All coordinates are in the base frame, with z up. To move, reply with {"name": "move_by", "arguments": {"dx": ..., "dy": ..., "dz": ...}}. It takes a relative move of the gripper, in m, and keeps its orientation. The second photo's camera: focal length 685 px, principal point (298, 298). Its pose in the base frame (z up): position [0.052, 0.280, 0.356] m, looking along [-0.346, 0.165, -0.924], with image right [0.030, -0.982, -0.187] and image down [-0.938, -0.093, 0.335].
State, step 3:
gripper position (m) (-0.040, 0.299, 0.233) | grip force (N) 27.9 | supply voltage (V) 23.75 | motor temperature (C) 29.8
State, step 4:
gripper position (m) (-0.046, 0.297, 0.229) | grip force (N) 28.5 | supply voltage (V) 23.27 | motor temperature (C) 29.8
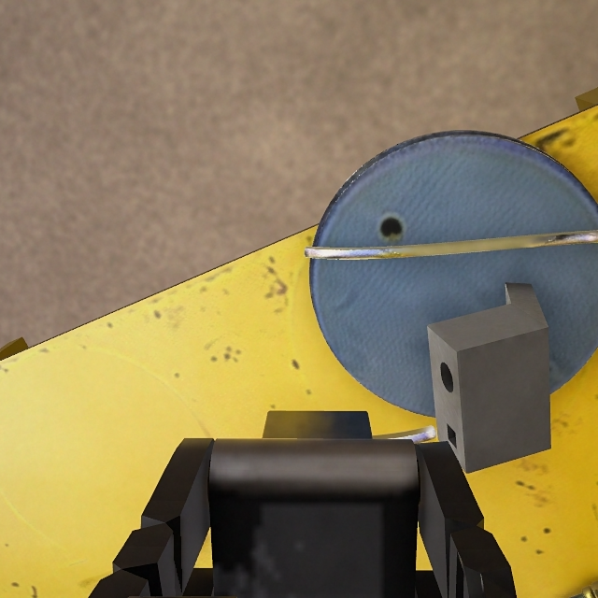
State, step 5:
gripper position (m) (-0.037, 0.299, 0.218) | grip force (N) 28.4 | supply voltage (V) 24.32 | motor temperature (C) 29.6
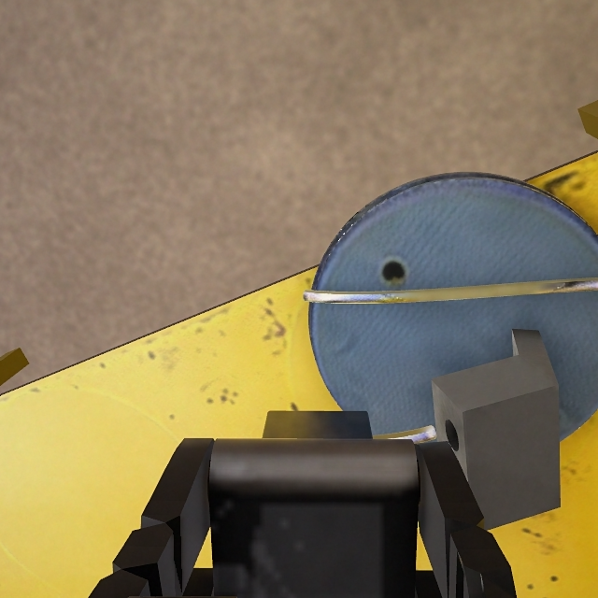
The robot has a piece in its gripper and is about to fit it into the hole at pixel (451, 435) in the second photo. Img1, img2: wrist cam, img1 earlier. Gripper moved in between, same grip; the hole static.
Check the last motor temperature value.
29.6 C

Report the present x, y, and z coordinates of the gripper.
(-0.037, 0.299, 0.218)

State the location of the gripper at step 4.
(-0.046, 0.297, 0.229)

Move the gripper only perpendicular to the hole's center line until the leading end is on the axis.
{"name": "move_by", "arguments": {"dx": 0.000, "dy": -0.001, "dz": 0.002}}
